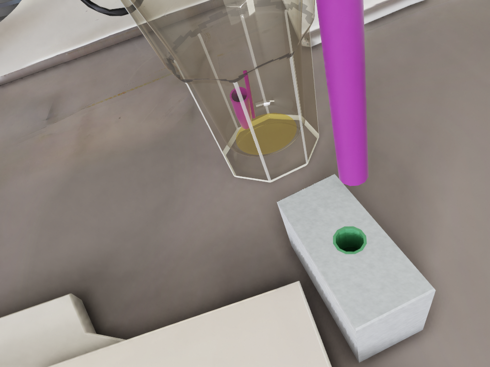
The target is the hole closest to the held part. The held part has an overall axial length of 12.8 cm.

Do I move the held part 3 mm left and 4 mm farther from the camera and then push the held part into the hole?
No. That move goes the wrong way. Move the held part 3 mm left and 4 mm closer to the camera. Then slide it straight in.
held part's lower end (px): [353, 174]
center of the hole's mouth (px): [349, 239]
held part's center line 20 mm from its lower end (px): [349, 123]
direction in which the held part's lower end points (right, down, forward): [0.29, 0.63, 0.72]
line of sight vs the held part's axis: 41 degrees
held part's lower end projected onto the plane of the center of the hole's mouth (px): [356, 230]
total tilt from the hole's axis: 1 degree
